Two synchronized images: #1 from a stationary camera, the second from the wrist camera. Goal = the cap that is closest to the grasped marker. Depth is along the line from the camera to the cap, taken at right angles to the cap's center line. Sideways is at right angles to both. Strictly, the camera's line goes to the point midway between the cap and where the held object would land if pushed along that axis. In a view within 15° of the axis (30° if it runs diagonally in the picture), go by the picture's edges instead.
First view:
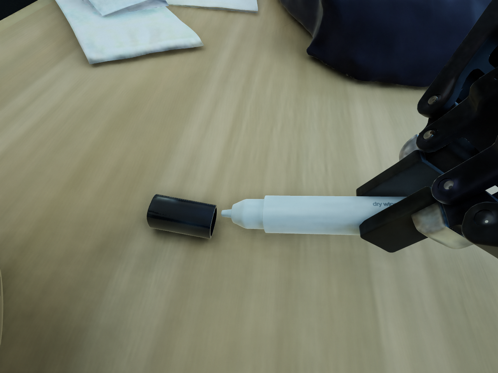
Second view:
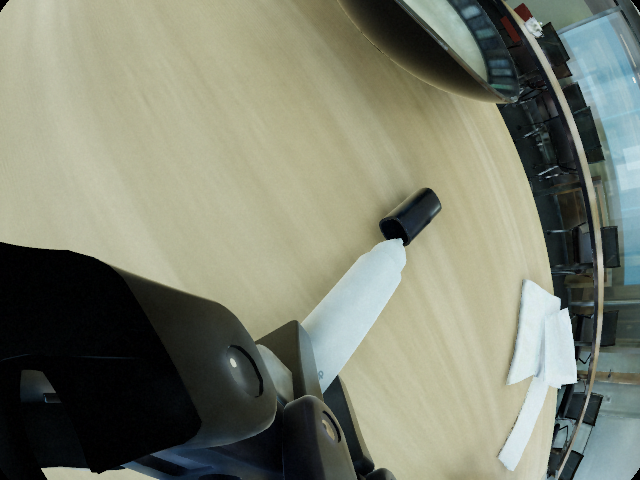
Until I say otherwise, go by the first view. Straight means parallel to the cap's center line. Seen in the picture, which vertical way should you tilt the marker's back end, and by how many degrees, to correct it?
Down, 9°
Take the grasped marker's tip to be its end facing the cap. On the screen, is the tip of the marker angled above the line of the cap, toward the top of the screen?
No
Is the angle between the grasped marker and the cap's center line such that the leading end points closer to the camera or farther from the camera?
Farther
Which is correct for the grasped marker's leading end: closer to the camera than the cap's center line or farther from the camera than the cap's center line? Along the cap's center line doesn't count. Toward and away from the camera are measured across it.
Closer
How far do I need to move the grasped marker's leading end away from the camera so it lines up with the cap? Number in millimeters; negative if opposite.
3
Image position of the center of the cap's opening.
[213, 222]
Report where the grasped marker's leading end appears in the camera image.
[221, 213]
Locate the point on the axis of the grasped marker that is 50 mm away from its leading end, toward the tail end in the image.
[313, 215]
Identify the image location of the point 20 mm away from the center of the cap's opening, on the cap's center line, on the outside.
[248, 228]
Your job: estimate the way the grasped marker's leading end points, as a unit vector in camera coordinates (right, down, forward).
[-0.97, 0.00, 0.23]
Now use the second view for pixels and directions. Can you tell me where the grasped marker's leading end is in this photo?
[400, 240]
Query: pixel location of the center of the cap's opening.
[394, 232]
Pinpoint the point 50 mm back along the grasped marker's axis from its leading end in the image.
[349, 309]
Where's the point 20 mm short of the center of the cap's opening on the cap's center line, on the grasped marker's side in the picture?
[369, 255]
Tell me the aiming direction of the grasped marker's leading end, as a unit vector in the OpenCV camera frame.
[0.57, -0.49, 0.66]
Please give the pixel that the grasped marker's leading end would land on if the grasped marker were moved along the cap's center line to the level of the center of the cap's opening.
[404, 236]
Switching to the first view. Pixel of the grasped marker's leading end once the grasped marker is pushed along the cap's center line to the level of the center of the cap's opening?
[214, 212]
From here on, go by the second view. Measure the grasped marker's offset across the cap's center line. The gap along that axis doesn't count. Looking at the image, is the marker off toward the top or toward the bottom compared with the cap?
It's off toward the bottom of the image.
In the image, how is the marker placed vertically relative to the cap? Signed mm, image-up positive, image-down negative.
-5 mm
